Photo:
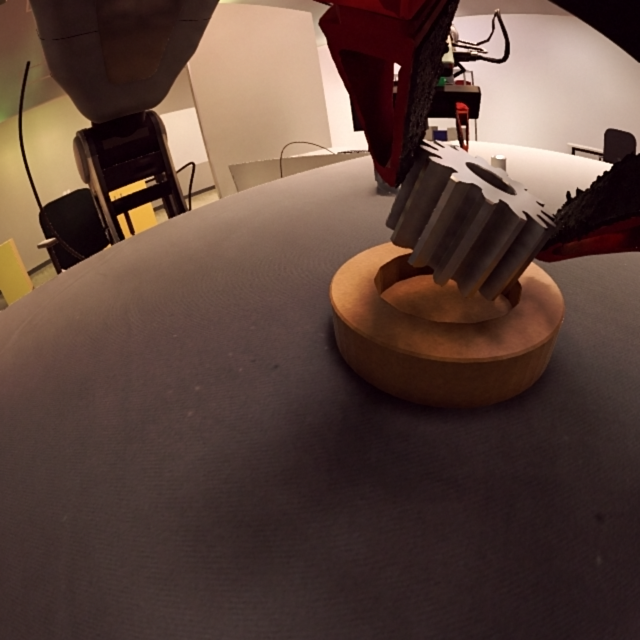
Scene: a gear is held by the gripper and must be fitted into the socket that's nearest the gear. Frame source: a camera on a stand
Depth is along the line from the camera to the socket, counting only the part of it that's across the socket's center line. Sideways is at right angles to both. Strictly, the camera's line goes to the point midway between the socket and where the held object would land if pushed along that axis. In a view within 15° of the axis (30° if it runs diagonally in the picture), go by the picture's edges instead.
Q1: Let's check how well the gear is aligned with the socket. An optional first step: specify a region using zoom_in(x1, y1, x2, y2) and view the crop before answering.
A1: zoom_in(320, 100, 610, 390)
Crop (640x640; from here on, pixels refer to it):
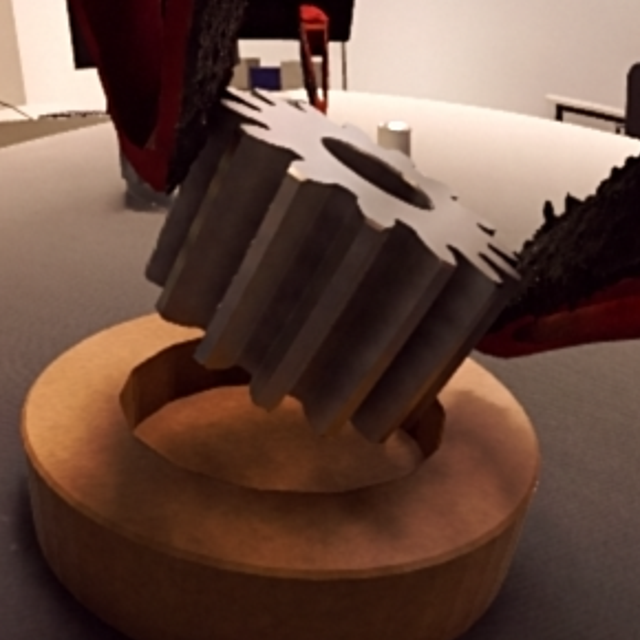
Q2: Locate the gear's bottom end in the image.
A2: [288, 328]
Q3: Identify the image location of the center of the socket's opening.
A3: [284, 394]
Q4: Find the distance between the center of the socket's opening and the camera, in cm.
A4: 10.4 cm
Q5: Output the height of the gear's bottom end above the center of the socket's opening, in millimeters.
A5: 10.6
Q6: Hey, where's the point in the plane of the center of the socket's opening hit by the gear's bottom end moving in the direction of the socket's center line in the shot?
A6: [284, 397]
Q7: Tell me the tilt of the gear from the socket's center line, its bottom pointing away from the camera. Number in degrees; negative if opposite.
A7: +7
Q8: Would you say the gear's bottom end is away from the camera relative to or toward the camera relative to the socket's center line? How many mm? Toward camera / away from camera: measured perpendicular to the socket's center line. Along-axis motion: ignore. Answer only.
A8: 0.8 mm toward
